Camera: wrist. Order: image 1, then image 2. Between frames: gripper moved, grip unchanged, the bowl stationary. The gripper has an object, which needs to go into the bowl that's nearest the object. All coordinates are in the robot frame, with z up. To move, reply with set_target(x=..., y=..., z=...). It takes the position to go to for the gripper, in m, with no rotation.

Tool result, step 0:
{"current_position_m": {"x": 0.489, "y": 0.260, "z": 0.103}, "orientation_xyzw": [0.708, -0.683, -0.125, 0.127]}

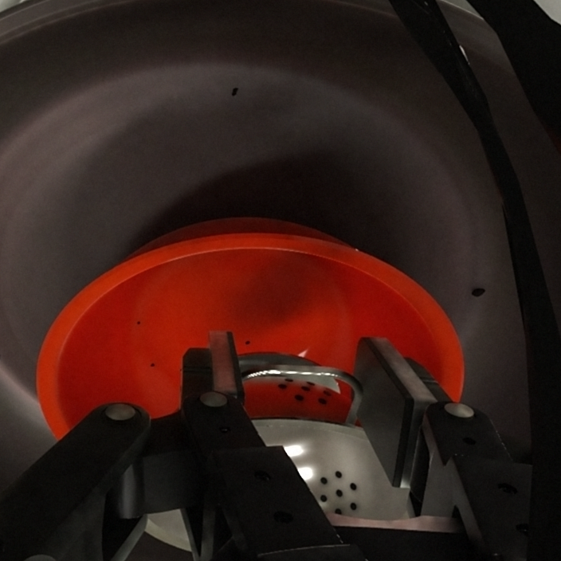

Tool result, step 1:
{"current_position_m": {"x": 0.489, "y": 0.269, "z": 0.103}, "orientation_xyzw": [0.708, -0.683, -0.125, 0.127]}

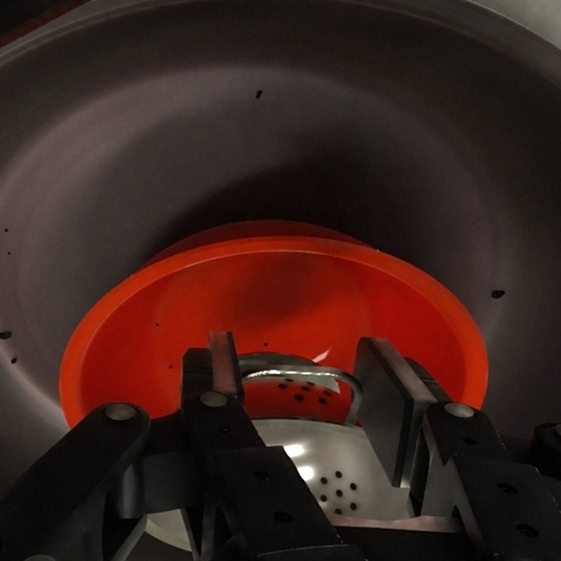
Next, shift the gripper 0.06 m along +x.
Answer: set_target(x=0.549, y=0.269, z=0.103)
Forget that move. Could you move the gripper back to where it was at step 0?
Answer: set_target(x=0.489, y=0.260, z=0.103)
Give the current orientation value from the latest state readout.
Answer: [0.708, -0.683, -0.125, 0.127]
